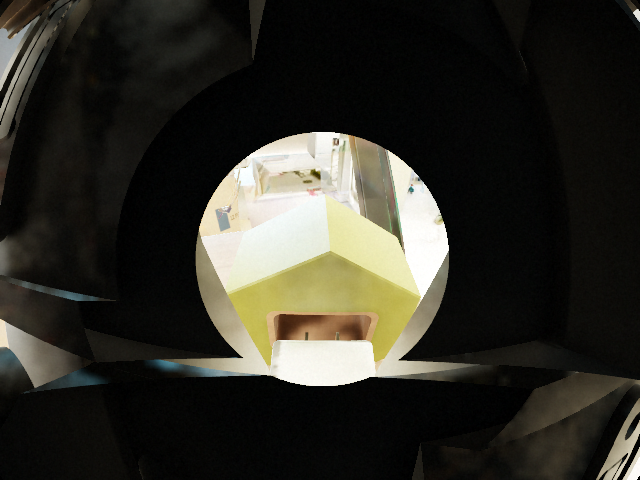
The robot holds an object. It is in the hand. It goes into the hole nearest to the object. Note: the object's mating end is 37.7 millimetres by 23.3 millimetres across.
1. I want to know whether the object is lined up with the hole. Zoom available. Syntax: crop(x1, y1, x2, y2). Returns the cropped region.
crop(230, 230, 410, 410)
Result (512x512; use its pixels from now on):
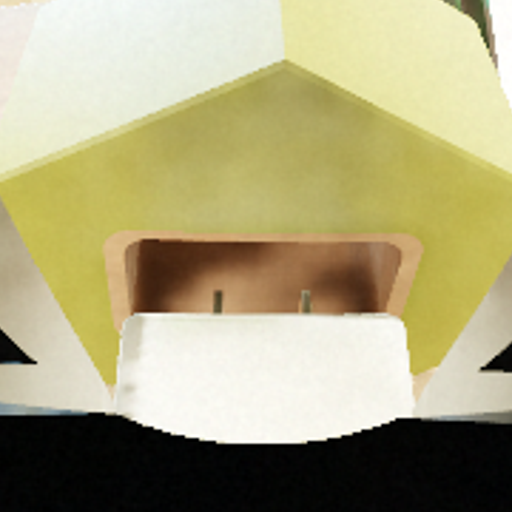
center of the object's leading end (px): [262, 300]
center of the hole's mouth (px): [260, 294]
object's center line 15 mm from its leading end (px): [263, 391]
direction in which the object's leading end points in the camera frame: [-0.01, -0.63, 0.78]
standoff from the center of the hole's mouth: 0.09 cm
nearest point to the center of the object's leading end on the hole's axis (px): [260, 299]
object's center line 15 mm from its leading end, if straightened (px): [265, 388]
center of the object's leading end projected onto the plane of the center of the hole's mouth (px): [261, 295]

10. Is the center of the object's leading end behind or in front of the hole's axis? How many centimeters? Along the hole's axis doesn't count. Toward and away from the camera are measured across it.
0.04 cm behind

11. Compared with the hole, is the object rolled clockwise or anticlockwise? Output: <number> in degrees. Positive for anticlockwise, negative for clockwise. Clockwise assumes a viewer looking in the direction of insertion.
2.3

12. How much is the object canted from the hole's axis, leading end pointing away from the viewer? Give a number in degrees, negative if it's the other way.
-3.6

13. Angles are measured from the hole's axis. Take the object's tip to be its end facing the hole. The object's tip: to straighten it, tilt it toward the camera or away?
Away, by 3.6°.
